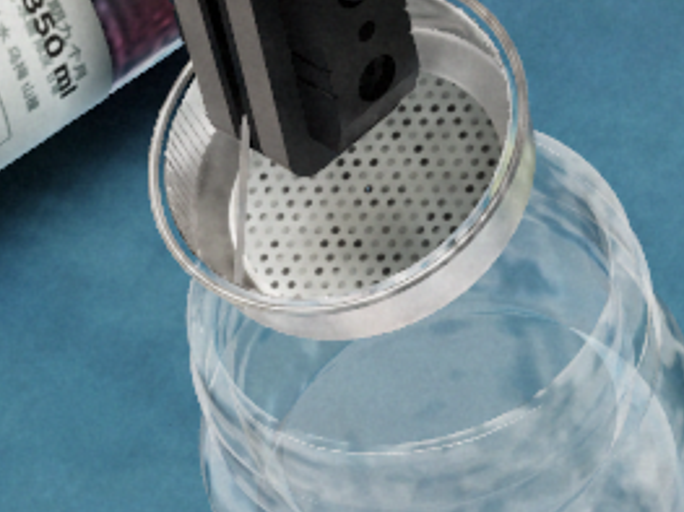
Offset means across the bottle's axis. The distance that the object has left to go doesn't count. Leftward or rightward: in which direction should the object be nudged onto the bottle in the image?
Rightward

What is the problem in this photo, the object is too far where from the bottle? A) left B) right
A

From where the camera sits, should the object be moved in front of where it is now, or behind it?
in front

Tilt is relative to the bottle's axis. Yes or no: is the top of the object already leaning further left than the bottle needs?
yes

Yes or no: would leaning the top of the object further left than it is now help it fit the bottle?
no

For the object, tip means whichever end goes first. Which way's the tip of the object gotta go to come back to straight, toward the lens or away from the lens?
Toward

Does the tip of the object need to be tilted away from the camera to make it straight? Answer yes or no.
no
